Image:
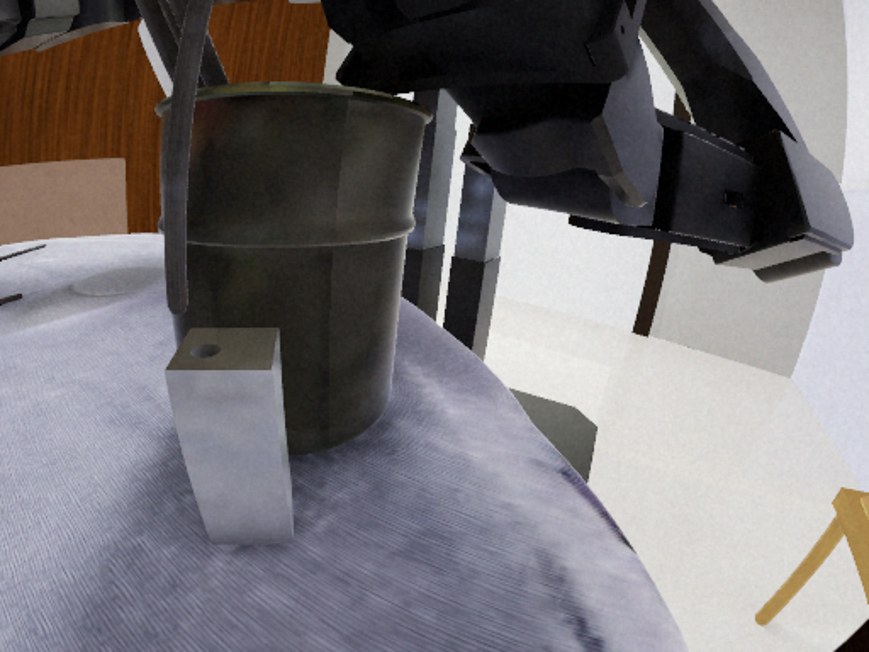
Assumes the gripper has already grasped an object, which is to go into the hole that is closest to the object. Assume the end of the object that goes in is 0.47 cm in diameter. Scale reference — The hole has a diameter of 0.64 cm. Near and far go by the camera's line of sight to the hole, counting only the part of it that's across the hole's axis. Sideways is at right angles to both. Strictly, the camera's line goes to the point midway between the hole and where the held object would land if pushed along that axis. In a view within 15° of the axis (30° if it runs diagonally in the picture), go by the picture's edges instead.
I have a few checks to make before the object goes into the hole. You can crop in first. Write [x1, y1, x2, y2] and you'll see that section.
[60, 170, 270, 380]
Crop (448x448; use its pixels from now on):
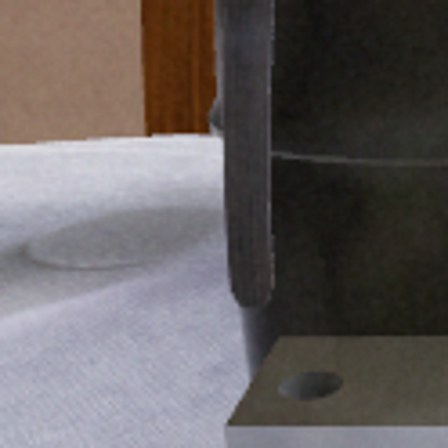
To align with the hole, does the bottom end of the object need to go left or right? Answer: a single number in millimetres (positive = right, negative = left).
5
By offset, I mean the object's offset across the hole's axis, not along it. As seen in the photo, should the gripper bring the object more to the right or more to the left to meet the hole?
It should bring it more to the right.
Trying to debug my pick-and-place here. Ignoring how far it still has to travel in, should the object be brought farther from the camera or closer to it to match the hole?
Closer
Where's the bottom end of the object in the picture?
[252, 303]
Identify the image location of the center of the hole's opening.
[311, 385]
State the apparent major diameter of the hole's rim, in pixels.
65 px
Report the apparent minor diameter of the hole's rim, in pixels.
28 px
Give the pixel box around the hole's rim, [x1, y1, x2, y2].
[279, 371, 343, 399]
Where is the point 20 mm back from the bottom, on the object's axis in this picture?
[246, 90]
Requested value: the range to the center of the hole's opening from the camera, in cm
8.7 cm
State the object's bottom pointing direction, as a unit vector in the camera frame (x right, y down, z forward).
[-0.12, 0.94, 0.32]
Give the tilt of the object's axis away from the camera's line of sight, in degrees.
73°
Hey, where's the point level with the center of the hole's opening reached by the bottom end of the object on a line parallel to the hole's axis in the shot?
[261, 373]
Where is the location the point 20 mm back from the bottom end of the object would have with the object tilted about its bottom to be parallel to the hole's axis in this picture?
[240, 91]
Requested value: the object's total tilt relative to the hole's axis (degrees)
2°
